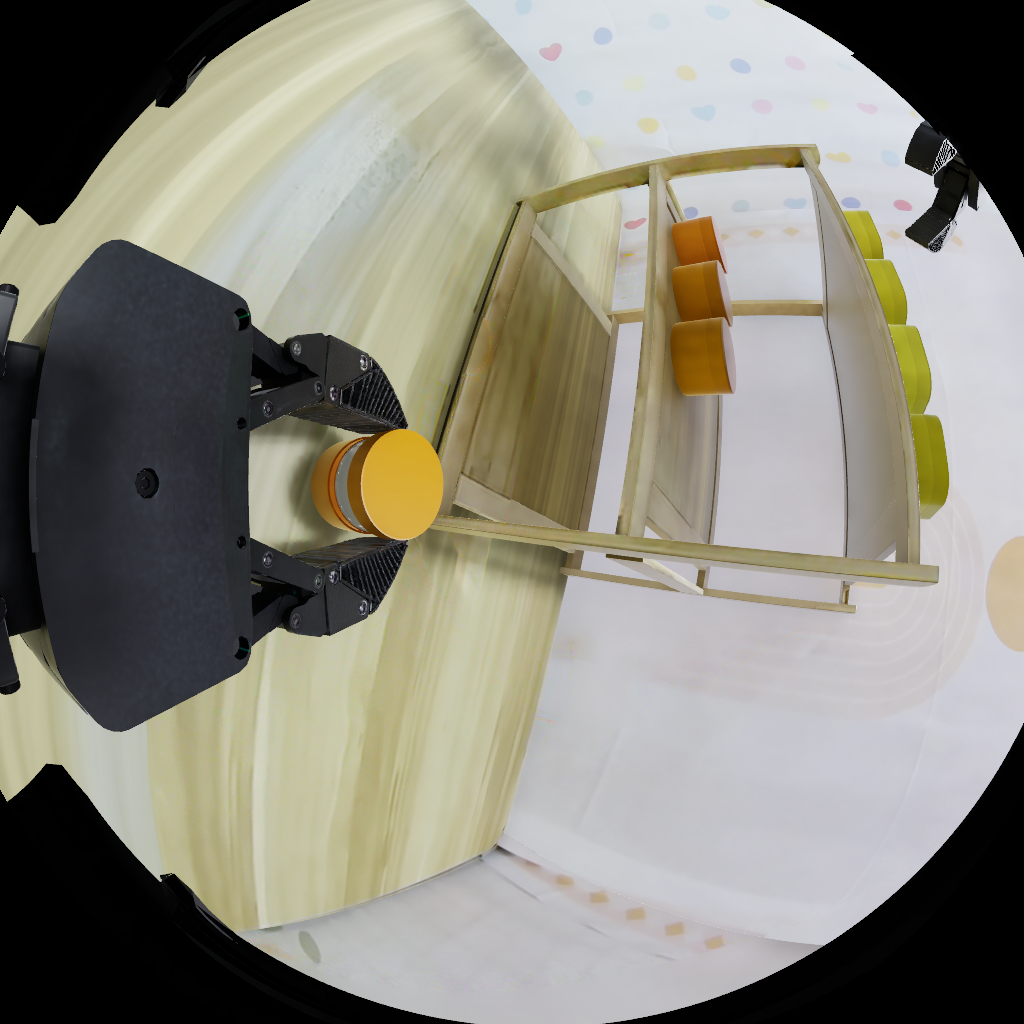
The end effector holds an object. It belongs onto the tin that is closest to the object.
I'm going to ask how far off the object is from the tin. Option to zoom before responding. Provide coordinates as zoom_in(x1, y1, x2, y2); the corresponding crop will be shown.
zoom_in(290, 380, 460, 550)
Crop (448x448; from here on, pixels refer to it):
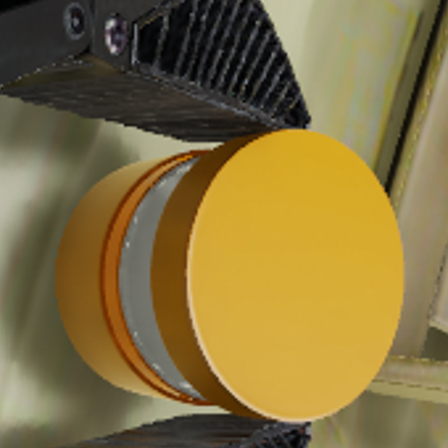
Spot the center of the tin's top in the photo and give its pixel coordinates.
(229, 277)
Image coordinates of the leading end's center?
(266, 276)
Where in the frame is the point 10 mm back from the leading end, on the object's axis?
(302, 275)
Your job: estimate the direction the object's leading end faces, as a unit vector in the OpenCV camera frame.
[-0.84, -0.03, 0.55]
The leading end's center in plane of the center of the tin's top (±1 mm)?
No
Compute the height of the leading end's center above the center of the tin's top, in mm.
17
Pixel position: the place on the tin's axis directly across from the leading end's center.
(276, 277)
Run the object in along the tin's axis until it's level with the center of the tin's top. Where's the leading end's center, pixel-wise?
(220, 276)
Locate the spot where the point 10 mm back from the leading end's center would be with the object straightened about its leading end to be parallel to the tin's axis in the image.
(298, 276)
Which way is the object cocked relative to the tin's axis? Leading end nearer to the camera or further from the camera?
Nearer
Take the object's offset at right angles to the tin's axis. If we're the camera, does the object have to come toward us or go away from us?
away from us
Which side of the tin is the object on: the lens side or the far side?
the lens side
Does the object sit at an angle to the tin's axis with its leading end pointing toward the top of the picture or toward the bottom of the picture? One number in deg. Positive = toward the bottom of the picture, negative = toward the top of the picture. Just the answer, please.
1
